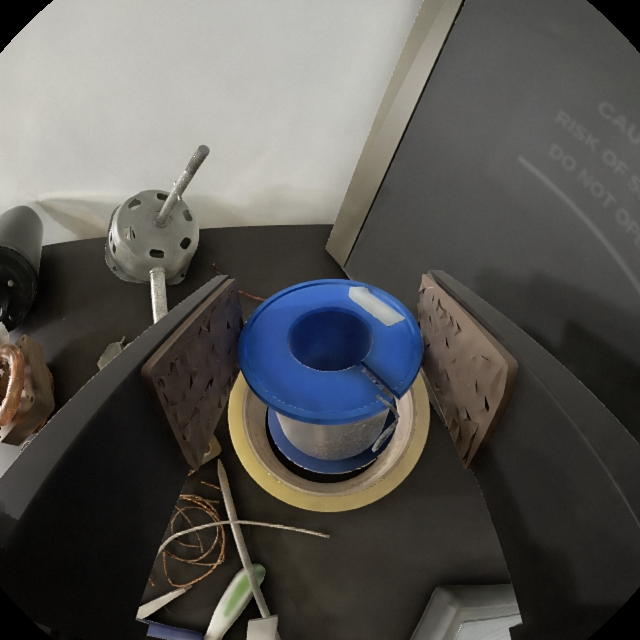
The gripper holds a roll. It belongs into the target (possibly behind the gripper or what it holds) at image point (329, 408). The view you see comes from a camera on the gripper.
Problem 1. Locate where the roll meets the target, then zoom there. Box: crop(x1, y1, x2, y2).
crop(210, 230, 530, 550)
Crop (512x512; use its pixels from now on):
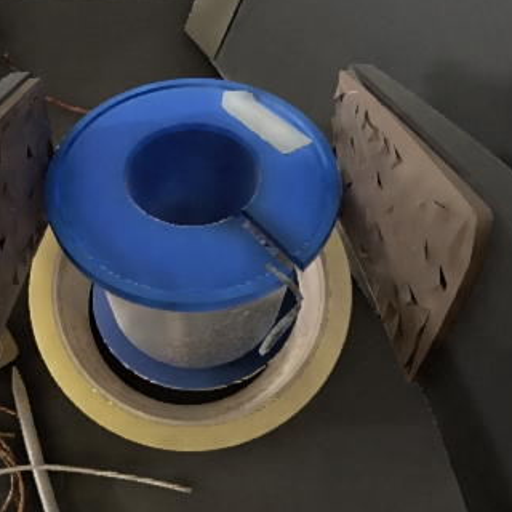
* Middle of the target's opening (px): (191, 285)
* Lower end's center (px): (196, 292)
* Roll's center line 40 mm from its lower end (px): (192, 184)
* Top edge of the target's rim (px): (189, 160)
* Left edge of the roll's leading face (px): (94, 292)
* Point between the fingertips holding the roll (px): (191, 137)
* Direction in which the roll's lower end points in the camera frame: [0.05, 0.71, 0.70]
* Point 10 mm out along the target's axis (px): (192, 280)
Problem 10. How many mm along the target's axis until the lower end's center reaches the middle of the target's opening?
Hard to tell when looking along the axis: roughly 19 to 34 mm. A look from the side would help.
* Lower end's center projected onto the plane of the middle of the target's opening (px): (194, 303)
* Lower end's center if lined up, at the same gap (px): (193, 271)
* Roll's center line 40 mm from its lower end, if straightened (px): (203, 256)
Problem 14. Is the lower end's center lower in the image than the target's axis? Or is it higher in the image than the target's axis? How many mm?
Lower, 5 mm
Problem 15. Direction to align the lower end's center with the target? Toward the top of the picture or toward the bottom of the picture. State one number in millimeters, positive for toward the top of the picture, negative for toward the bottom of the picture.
5
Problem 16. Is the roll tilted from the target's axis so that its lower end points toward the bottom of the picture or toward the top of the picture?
Down
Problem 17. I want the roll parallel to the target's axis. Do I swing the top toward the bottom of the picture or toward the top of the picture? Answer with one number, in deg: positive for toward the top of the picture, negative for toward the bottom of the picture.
-19
